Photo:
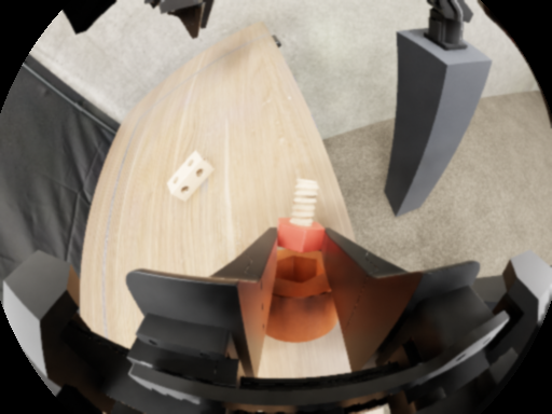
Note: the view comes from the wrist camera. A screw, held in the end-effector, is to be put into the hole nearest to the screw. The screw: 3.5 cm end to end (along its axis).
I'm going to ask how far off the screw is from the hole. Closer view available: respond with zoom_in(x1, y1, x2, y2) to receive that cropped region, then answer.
zoom_in(230, 150, 410, 330)
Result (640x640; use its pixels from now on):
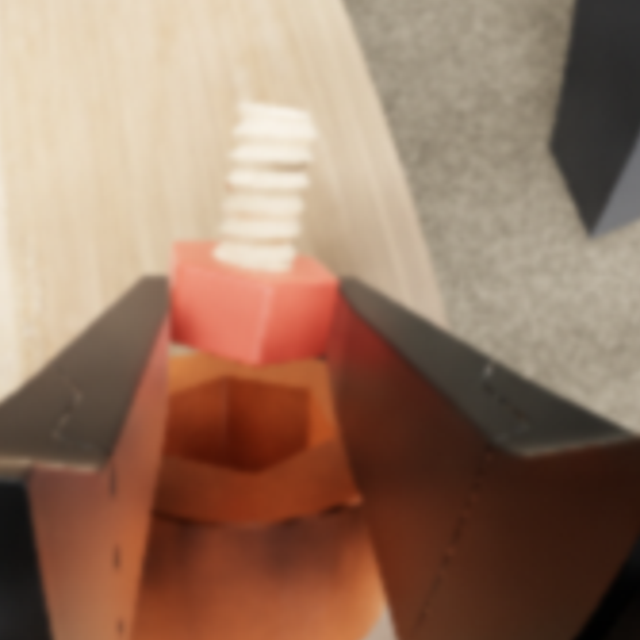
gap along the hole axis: 1.48 cm
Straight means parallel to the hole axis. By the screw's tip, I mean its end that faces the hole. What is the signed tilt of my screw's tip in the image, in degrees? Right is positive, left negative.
-10°
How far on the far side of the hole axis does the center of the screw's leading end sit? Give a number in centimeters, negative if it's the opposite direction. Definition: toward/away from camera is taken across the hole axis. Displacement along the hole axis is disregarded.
0.02
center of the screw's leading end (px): [239, 334]
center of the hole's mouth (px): [238, 418]
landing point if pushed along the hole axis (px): [239, 418]
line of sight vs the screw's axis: 72°
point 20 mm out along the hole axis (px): [238, 303]
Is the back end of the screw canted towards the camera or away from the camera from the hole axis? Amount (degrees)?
4° away
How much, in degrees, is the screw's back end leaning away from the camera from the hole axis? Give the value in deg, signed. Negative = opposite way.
4
